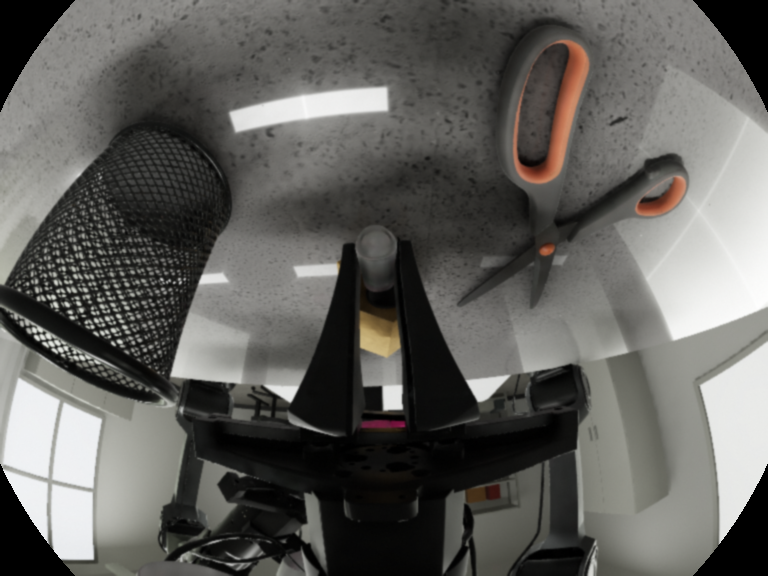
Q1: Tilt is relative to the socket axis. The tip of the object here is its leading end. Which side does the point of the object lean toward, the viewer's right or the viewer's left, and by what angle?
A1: The viewer's right, 3°
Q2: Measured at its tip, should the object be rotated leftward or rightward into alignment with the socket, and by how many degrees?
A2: Leftward, 3°
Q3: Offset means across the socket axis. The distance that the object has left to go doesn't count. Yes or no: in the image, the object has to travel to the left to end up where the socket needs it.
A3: No
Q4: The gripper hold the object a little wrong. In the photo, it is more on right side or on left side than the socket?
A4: Left side
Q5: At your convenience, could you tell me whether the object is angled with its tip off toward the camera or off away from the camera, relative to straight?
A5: Away
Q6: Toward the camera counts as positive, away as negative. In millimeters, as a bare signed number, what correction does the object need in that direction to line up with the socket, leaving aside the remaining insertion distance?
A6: 2.1
